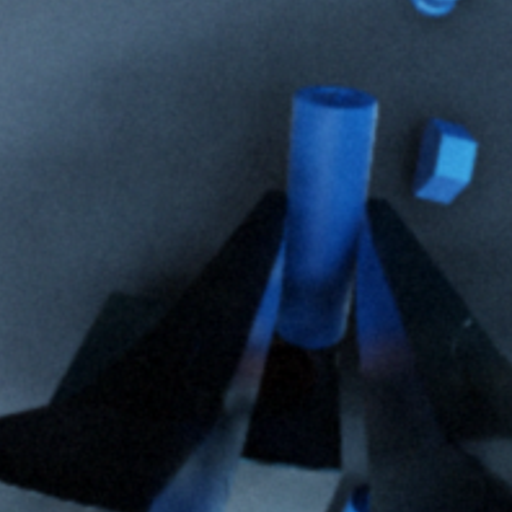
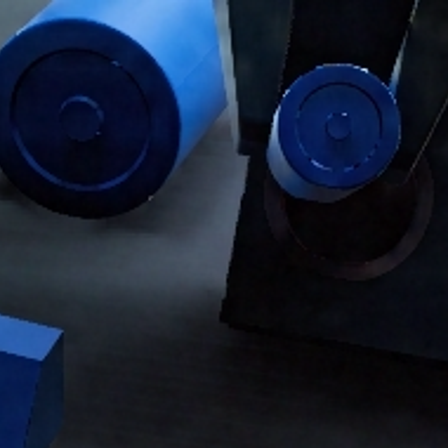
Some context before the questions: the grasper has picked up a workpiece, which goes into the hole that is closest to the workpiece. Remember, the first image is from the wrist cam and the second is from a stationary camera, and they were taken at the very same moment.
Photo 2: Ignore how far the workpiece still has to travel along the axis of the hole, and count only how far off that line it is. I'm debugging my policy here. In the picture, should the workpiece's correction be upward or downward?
Downward

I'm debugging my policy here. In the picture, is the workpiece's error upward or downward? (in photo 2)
Upward

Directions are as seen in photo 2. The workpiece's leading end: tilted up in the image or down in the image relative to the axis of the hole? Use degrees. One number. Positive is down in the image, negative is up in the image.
+1

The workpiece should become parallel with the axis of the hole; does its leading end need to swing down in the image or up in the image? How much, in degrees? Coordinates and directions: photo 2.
1° up

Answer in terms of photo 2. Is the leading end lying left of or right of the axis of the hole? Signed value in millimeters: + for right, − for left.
-3.5

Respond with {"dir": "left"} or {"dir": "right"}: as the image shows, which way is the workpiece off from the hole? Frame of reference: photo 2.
{"dir": "left"}

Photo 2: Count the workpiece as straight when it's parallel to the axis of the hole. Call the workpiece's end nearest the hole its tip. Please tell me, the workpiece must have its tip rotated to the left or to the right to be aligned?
To the right.

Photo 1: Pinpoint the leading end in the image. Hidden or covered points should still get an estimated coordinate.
(309, 329)

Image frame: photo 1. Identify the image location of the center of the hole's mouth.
(277, 370)

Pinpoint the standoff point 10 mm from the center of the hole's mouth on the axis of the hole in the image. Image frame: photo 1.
(284, 337)

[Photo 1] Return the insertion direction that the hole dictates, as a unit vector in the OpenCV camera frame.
[-0.10, 0.93, 0.35]

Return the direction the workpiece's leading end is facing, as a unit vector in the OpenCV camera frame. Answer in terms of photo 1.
[-0.02, 0.93, 0.37]

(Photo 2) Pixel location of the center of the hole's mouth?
(348, 195)

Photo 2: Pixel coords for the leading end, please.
(320, 148)

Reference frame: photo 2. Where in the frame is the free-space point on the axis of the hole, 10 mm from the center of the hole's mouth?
(347, 193)

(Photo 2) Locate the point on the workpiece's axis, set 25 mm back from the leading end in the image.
(329, 138)

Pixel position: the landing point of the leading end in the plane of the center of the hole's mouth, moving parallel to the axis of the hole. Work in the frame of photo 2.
(323, 152)

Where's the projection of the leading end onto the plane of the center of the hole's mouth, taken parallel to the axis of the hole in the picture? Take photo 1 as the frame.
(295, 387)
